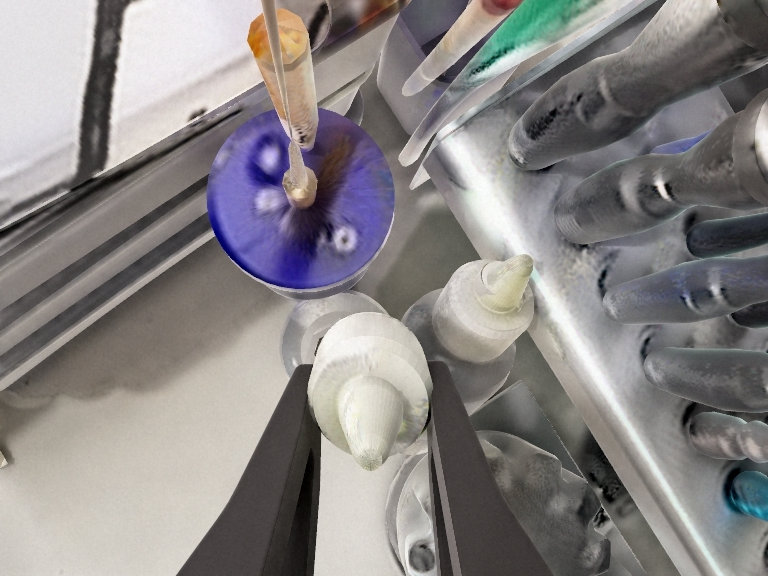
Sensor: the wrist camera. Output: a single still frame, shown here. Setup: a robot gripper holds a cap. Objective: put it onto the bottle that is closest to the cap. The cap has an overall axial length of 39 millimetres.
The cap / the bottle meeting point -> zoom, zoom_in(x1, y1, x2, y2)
zoom_in(250, 230, 500, 480)
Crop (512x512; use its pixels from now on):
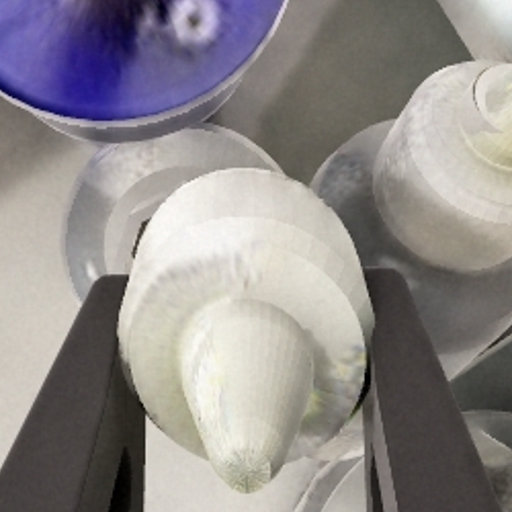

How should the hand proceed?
Swing the cap's back end 3.9° right and 11.8° up in the image, pivoting on its leading end. Shift the cap 6 mm left and 1 mm down in the image. Then push it straight on.

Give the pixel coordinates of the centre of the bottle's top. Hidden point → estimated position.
x=188, y=266

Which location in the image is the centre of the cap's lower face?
x=247, y=274

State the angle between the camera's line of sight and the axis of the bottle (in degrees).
6.9°

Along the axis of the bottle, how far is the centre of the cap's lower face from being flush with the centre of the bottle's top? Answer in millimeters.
Hard to tell when looking along the axis: probably 9 to 24 mm. A side view would help.

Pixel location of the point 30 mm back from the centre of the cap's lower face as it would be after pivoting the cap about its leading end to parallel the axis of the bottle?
x=266, y=325

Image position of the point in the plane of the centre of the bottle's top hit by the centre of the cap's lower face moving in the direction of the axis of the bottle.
x=239, y=253
